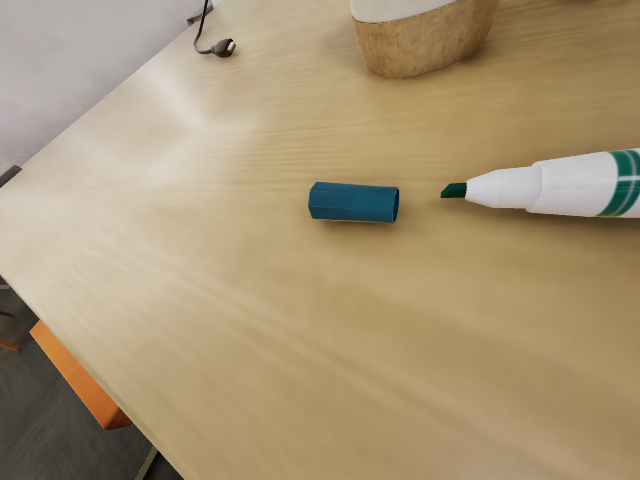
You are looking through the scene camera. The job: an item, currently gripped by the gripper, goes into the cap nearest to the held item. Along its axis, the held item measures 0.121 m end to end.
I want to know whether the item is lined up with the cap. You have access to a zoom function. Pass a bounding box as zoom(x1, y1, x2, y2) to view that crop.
zoom(350, 120, 520, 290)
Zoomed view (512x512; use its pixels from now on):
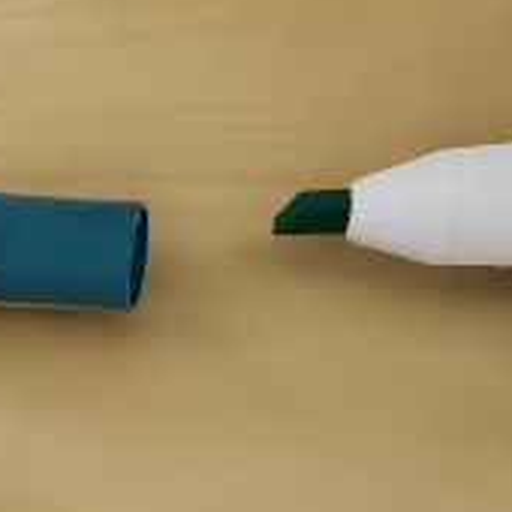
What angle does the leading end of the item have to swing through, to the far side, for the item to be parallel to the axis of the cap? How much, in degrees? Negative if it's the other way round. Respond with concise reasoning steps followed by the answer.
If it were straight, the item would be seen about 91° from end-on
It's seen about 91° from end-on
Its back end leans 91 - 91 = 0°
Answer: 0
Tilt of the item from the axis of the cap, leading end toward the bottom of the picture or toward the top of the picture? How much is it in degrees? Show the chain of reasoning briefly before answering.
Leading end at (273, 219)
20 mm back along its center line: (487, 211)
If it were straight, that would be at (485, 225)
The difference has a component of 13.6 px toward the top of the picture
At about 9.83 px/mm, that's 13.6 / 9.83 = 1.4 mm
Its back end leans asin(1.4 / 20) = 4° that way, so its leading end points toward the bottom of the picture
Answer: down, 4°
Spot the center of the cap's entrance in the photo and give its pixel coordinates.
(139, 257)
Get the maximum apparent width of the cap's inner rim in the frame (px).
102 px
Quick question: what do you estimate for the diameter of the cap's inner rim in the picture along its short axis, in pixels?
15 px
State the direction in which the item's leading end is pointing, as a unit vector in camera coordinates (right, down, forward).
[-0.89, -0.06, 0.45]
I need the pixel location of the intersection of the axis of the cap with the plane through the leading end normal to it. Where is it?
(266, 264)
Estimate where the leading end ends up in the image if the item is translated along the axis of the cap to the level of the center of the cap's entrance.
(144, 215)
